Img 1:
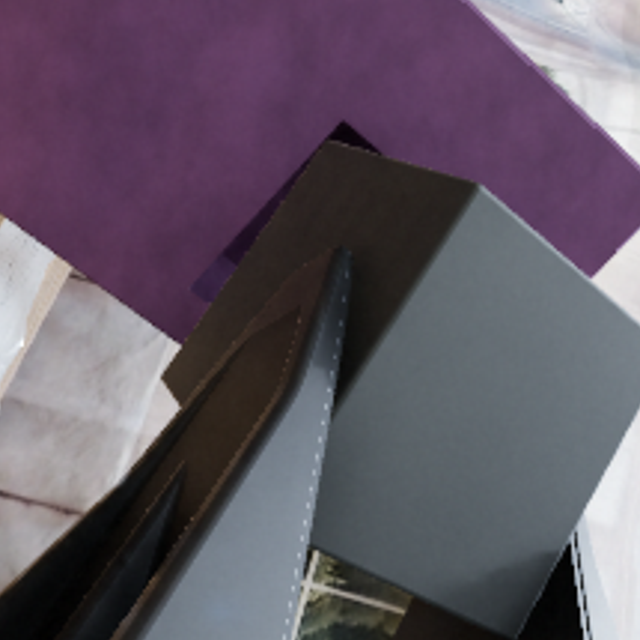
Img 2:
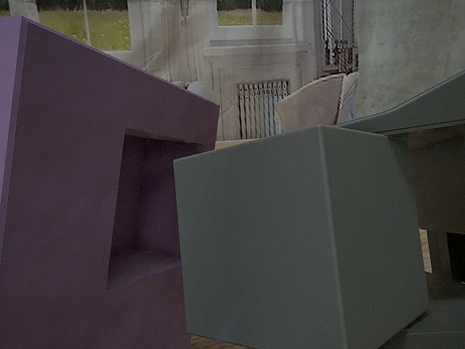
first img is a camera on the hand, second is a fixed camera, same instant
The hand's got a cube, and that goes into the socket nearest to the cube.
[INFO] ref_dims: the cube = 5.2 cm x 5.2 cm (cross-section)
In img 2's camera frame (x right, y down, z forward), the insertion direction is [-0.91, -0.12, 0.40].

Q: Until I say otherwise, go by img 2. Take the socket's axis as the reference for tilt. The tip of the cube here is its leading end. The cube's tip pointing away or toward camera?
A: away

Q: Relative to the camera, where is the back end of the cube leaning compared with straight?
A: Toward the camera

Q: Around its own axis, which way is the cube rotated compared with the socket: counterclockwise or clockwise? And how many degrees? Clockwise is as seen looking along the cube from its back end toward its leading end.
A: 2° counterclockwise

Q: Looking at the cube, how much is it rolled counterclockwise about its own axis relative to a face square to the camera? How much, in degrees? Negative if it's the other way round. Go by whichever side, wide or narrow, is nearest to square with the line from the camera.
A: 5
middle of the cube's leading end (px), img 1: (345, 319)
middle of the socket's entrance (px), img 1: (351, 275)
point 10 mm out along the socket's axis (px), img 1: (353, 292)
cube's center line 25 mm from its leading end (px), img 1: (407, 362)
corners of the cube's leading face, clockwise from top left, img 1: (326, 137), (496, 272), (363, 488), (157, 377)
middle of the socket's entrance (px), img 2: (162, 206)
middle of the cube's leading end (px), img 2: (237, 235)
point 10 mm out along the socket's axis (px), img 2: (184, 210)
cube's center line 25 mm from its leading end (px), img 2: (297, 233)
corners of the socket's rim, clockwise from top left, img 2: (125, 127), (203, 144), (188, 262), (105, 291)
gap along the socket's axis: 33 mm
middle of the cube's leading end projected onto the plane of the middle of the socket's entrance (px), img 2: (157, 219)
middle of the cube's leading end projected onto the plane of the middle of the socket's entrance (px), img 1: (341, 256)
